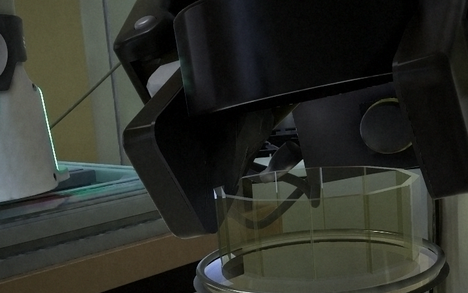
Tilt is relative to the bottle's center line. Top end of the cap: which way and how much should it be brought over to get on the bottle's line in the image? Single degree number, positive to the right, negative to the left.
9°
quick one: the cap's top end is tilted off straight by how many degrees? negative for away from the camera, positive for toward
-5°
